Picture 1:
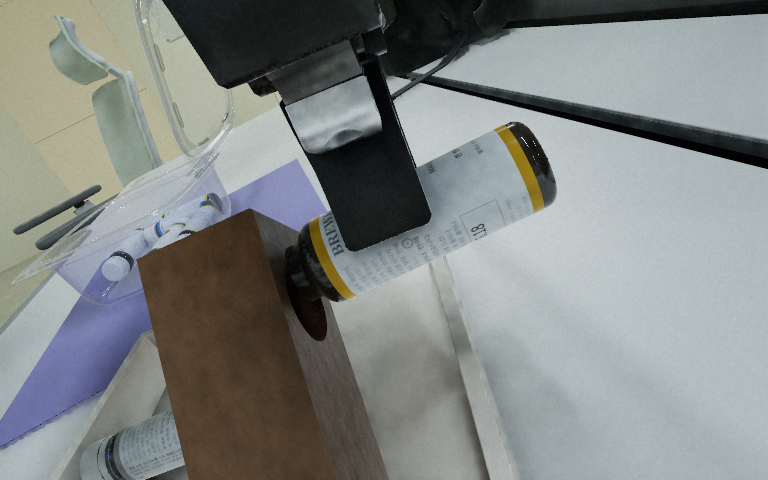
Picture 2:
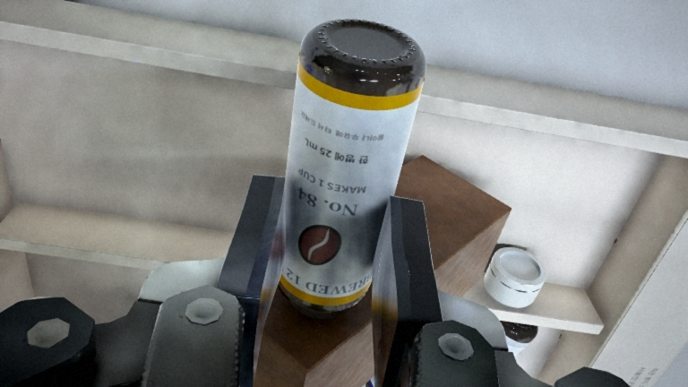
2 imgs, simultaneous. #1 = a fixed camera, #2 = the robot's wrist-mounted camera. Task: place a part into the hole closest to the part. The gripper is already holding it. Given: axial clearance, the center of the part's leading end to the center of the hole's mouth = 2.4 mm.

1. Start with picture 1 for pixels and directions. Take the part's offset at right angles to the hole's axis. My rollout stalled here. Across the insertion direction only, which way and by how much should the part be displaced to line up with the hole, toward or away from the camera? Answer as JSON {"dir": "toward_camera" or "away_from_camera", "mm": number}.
{"dir": "away_from_camera", "mm": 3.5}

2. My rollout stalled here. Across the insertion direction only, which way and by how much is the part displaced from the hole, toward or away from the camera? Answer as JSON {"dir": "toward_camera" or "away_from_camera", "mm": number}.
{"dir": "toward_camera", "mm": 3.5}

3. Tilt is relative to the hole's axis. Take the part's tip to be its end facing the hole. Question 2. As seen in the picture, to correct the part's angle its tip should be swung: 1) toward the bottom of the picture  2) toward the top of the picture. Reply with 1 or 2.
2

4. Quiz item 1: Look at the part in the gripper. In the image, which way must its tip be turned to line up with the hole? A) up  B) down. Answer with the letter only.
A

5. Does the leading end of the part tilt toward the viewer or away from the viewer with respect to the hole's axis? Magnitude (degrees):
1 degree toward
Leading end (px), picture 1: (300, 273)
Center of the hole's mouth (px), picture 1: (306, 299)
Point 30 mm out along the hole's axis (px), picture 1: (405, 258)
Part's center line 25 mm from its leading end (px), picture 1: (383, 234)
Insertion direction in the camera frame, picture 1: [-0.91, 0.38, 0.15]
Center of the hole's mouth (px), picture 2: (320, 278)
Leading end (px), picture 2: (319, 293)
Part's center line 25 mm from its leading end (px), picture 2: (333, 220)
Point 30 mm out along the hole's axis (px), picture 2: (340, 188)
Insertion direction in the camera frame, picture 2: [-0.18, 0.79, 0.59]
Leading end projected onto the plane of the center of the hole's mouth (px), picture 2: (318, 300)
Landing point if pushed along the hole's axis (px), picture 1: (293, 277)
